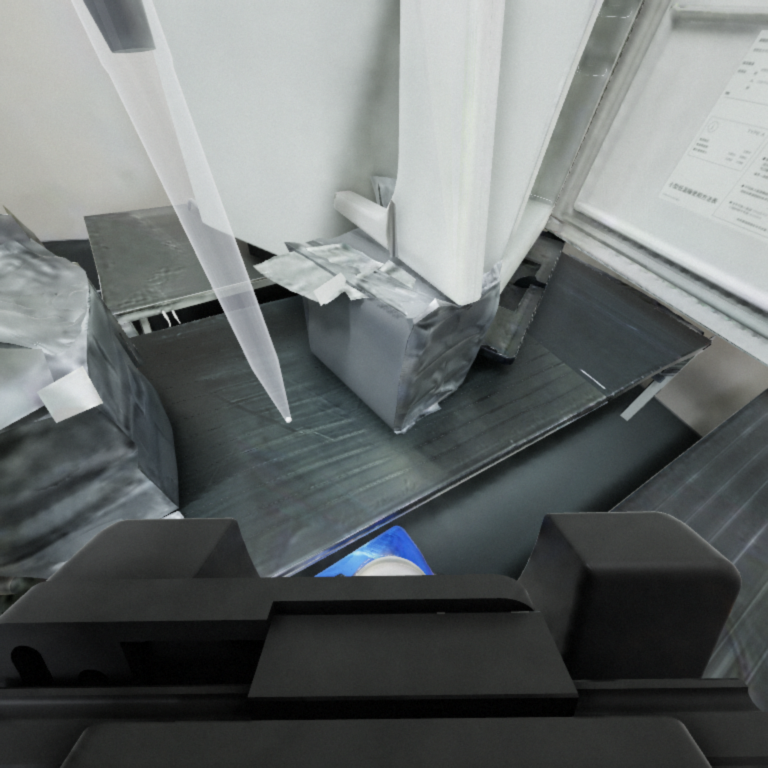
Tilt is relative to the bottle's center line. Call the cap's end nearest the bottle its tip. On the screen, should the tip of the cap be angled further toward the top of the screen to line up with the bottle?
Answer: No
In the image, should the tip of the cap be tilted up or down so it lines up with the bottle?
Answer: down
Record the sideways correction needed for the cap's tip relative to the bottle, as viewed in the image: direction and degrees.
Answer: Left, 5°
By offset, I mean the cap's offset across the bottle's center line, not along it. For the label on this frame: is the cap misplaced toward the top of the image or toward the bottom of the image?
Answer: Bottom
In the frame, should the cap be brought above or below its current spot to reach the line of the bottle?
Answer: Above
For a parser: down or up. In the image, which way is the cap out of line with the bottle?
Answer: down
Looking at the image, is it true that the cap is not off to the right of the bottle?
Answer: No
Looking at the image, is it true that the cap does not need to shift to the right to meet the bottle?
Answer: Yes
